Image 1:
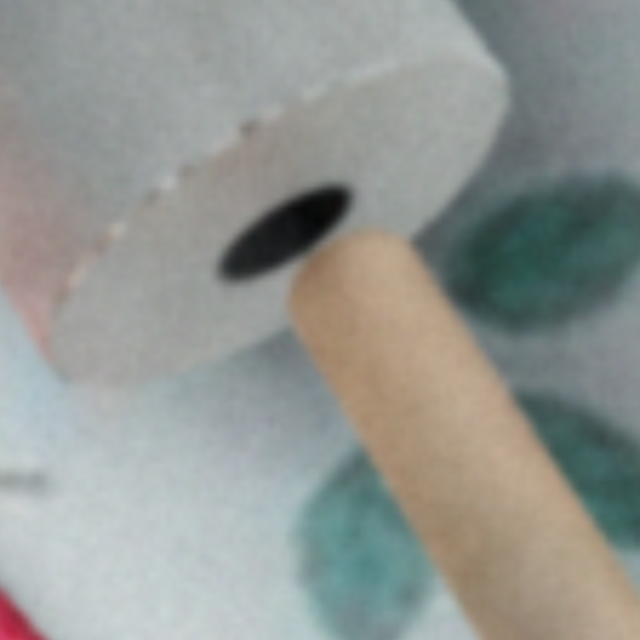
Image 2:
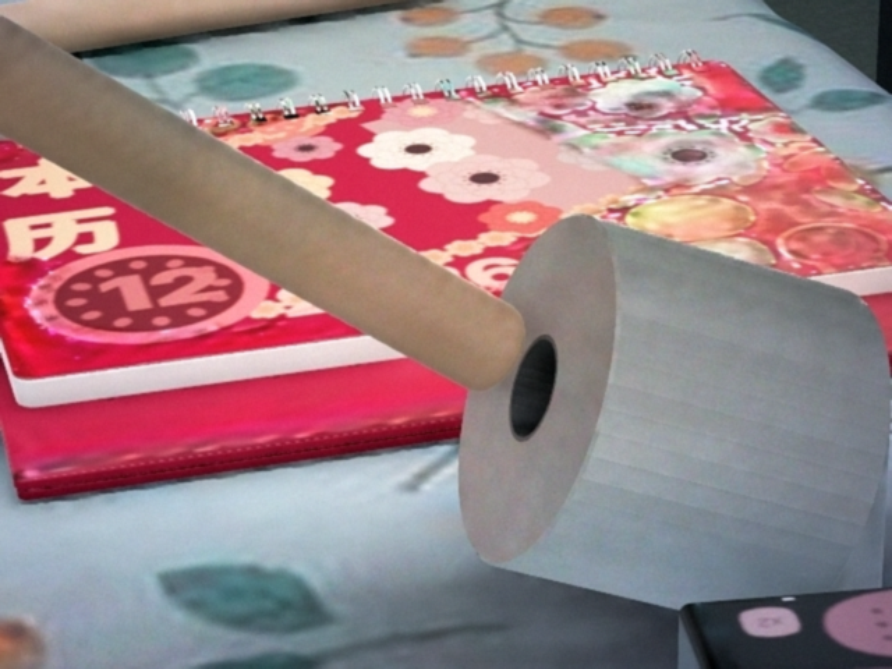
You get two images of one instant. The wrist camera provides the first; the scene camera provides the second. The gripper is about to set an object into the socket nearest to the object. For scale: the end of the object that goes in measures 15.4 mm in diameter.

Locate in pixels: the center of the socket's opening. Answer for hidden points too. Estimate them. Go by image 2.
(533, 388)

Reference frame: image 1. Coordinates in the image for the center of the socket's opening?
(286, 234)

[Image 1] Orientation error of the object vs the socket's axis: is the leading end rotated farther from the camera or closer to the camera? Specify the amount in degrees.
Farther, 14°

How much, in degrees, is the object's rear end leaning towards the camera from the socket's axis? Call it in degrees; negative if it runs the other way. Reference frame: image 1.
14

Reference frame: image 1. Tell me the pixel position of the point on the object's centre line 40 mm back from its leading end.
(519, 552)

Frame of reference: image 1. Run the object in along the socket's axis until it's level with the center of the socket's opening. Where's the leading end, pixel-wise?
(298, 202)

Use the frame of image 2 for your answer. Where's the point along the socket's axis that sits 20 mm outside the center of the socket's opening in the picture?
(423, 359)

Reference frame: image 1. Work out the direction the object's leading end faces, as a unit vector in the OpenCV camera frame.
[-0.47, -0.74, 0.48]

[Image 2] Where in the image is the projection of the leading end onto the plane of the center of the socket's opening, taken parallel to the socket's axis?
(552, 370)

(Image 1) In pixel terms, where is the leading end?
(335, 259)

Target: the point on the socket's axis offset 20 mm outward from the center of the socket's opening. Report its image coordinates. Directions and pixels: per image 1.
(380, 377)

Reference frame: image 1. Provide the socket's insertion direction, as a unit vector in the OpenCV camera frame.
[-0.53, -0.81, 0.25]

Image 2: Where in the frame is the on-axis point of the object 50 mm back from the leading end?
(257, 218)

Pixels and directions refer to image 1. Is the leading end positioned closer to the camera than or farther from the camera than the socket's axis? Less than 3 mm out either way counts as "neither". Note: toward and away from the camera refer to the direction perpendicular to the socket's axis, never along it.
Closer

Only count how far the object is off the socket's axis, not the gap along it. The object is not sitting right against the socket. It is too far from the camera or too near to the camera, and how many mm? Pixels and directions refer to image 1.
Too near to the camera, by 6.4 mm.

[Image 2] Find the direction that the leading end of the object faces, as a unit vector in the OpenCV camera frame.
[0.79, 0.44, 0.43]

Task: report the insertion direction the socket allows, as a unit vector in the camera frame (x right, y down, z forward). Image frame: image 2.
[0.91, 0.24, 0.34]

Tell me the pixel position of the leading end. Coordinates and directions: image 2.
(509, 358)

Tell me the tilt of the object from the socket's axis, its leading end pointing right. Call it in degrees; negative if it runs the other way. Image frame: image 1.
1

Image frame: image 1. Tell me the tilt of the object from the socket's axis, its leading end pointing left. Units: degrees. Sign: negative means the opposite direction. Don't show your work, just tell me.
-1

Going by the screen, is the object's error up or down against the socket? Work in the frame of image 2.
The error is up on the screen.
